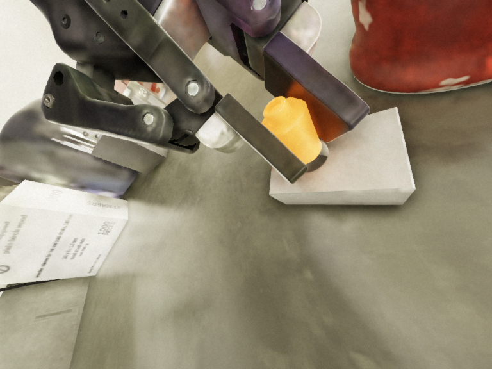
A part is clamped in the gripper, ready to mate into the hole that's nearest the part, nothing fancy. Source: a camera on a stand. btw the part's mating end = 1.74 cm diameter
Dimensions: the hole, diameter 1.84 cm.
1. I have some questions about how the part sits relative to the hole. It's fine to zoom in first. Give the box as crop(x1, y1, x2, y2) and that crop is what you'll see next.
crop(220, 90, 340, 210)
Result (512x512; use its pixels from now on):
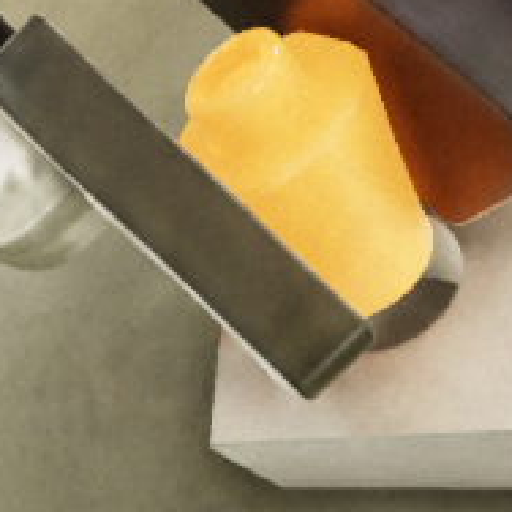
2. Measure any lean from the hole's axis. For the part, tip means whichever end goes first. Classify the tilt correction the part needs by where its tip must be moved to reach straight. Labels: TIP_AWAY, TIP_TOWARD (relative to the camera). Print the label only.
TIP_AWAY
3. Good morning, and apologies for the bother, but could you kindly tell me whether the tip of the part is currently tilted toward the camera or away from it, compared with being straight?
Toward
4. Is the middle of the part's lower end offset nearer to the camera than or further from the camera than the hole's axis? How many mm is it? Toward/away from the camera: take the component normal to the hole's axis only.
0 mm
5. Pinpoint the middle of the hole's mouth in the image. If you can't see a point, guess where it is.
[372, 280]
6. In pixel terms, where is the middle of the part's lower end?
[357, 260]
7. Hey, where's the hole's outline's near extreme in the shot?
[410, 340]
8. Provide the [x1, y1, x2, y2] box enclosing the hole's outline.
[296, 210, 462, 353]
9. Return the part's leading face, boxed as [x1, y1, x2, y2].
[291, 200, 432, 321]
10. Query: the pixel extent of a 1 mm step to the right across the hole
9.4
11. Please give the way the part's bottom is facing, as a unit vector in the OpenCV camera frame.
[0.64, 0.39, 0.66]
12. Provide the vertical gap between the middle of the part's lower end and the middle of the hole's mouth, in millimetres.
5
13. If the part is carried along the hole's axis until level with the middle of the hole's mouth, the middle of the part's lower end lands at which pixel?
[370, 280]
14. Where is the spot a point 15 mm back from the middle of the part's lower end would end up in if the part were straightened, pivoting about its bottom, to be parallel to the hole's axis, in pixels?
[307, 181]
